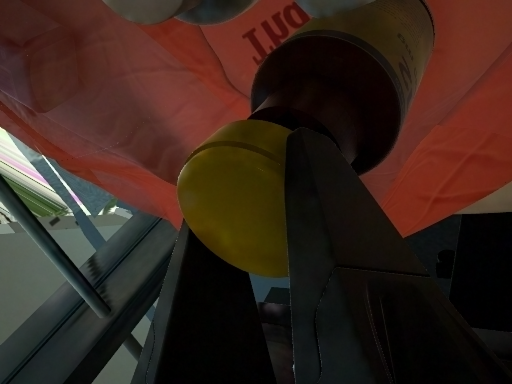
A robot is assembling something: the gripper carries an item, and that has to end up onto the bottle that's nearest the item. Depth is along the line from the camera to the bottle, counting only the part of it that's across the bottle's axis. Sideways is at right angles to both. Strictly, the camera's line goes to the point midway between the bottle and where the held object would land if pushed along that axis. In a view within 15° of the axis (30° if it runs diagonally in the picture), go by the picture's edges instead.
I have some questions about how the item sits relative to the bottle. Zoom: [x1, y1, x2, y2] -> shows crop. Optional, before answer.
[120, 30, 360, 270]
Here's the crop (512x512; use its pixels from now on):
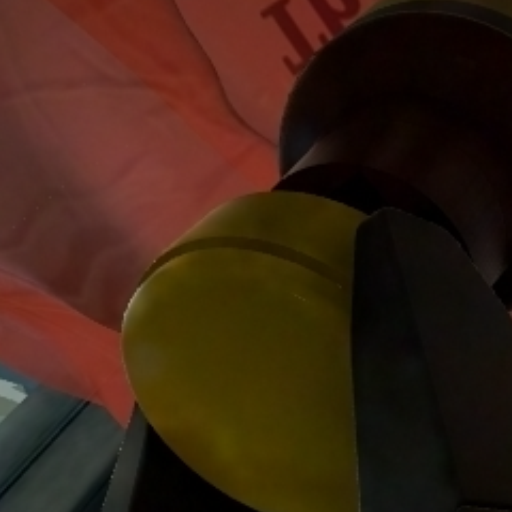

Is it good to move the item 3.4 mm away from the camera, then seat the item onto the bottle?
No. That move goes the wrong way. Shift the item 3.4 mm towards the camera. Then push it straight on.
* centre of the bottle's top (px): (358, 275)
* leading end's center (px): (316, 334)
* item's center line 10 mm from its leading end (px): (280, 385)
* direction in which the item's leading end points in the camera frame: [0.44, -0.60, 0.67]
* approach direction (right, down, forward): [0.44, -0.59, 0.68]
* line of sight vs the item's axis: 46.2°
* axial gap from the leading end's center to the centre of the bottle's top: 9.7 mm
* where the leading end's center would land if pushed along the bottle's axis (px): (347, 291)
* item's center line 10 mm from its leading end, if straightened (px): (279, 384)
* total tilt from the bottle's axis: 0.7°
